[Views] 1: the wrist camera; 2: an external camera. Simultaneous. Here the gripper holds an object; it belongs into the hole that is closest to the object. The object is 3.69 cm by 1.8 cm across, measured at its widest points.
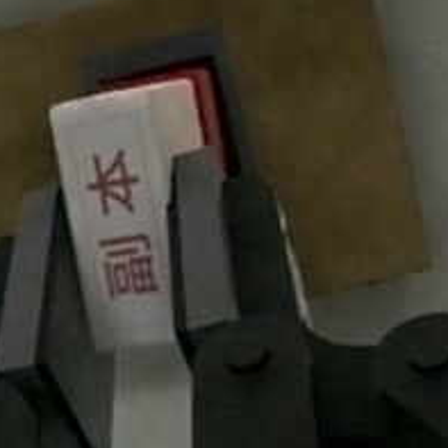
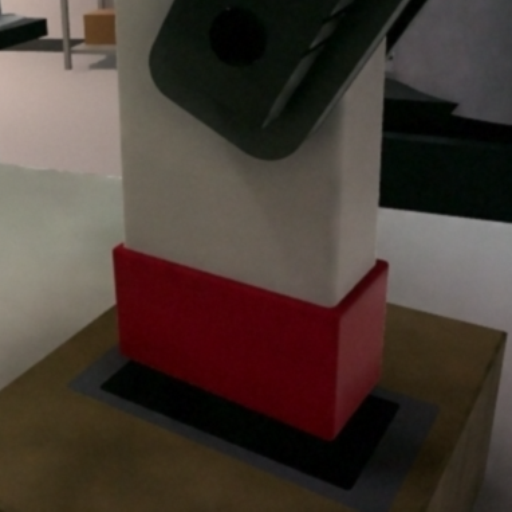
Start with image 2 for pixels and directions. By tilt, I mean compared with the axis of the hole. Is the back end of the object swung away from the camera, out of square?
No

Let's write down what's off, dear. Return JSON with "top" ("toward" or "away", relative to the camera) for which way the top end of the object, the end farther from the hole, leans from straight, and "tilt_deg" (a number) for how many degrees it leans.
{"top": "toward", "tilt_deg": 2}

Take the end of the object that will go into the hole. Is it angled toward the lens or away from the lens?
Away from the lens

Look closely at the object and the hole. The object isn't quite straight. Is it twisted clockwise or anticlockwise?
clockwise

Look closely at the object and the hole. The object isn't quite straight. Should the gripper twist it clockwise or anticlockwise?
anticlockwise

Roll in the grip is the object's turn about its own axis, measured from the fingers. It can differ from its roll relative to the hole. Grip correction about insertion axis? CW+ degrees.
-5°

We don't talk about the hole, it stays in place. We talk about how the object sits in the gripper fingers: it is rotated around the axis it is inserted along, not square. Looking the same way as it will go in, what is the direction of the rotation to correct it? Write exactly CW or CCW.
CCW

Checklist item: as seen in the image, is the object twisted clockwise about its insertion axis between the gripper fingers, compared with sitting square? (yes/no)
Yes
